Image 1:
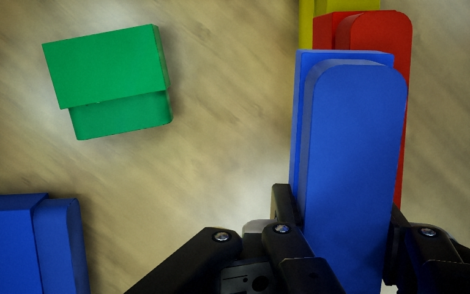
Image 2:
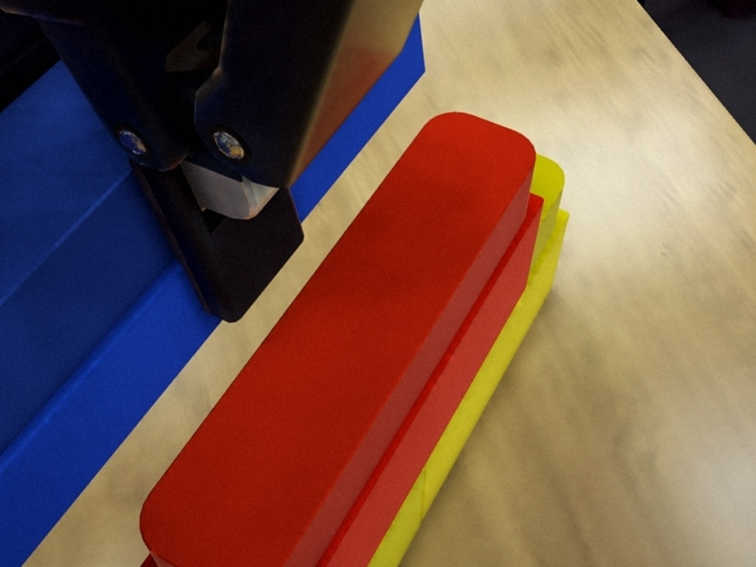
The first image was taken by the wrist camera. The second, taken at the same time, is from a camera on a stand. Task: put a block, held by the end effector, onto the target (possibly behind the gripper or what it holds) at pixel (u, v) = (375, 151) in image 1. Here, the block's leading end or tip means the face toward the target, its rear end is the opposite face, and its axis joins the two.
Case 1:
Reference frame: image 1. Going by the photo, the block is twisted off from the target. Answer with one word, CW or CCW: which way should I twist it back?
CCW

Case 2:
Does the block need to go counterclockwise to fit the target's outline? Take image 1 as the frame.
Yes

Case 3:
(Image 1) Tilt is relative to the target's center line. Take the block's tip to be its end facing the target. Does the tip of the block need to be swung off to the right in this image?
No.

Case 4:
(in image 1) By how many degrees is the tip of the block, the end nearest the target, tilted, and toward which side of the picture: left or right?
6° to the right

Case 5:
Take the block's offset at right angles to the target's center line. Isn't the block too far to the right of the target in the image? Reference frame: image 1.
No

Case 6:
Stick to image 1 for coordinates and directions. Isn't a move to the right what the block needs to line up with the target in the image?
Yes

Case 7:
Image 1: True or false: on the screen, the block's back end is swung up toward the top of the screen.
False

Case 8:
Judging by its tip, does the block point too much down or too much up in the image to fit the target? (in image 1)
up

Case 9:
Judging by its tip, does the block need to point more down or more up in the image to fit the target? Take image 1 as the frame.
down

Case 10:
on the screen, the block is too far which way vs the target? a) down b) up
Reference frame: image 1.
a

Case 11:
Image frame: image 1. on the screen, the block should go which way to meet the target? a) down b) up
b

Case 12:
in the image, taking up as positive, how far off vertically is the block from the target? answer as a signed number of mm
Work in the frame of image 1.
-17.7 mm
